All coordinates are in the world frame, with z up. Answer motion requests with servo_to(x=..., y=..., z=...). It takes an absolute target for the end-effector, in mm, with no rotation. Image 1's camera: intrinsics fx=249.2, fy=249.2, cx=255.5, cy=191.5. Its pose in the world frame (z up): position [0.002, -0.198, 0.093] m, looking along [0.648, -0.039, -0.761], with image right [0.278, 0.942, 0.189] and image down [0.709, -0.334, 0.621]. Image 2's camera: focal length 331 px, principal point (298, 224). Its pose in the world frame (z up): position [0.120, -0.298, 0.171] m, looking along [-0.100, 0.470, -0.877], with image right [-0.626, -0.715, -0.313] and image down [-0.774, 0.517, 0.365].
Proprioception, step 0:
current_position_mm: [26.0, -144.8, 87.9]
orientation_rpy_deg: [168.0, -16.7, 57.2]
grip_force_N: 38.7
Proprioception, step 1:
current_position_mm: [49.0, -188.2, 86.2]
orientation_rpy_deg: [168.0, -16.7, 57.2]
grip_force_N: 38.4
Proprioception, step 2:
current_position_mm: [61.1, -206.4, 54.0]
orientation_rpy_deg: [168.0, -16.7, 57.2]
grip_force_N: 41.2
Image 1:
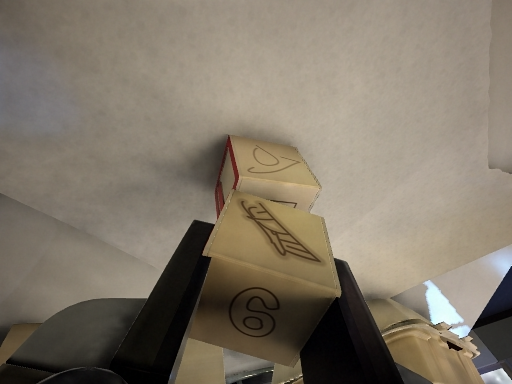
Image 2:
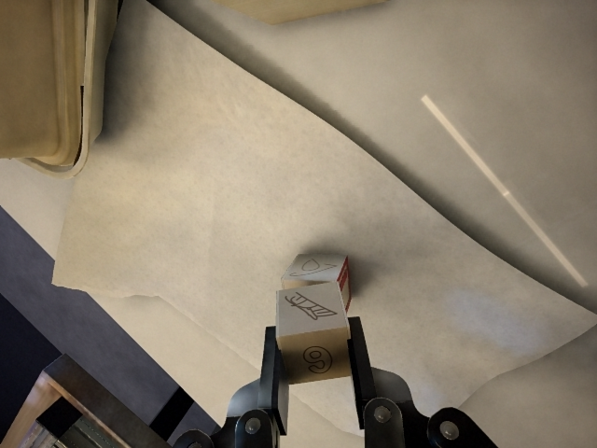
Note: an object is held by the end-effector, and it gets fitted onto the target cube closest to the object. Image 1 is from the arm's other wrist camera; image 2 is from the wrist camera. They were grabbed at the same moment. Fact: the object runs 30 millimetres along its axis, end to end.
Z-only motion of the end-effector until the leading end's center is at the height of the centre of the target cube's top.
servo_to(x=61.1, y=-206.4, z=46.2)
